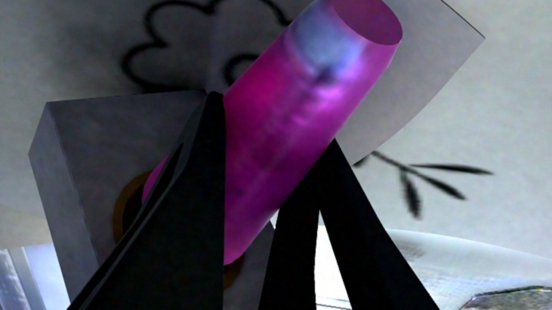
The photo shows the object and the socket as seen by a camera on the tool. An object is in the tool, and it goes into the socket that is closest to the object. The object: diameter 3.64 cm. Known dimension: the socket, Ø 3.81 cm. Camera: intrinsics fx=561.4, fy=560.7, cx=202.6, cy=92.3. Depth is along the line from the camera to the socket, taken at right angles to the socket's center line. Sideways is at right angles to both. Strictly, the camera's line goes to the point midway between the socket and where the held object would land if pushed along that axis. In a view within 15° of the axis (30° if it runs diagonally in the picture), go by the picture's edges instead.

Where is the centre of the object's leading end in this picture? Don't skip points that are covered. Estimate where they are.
[199, 209]
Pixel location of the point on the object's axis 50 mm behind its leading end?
[280, 113]
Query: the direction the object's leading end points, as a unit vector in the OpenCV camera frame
[-0.40, 0.61, 0.69]
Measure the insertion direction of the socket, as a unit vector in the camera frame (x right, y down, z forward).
[-0.40, 0.61, 0.68]
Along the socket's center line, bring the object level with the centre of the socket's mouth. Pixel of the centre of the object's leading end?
[186, 224]
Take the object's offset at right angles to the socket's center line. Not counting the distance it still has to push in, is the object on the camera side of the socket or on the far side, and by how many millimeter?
On the far side, 2.9 mm.
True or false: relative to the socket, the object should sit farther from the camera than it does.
False
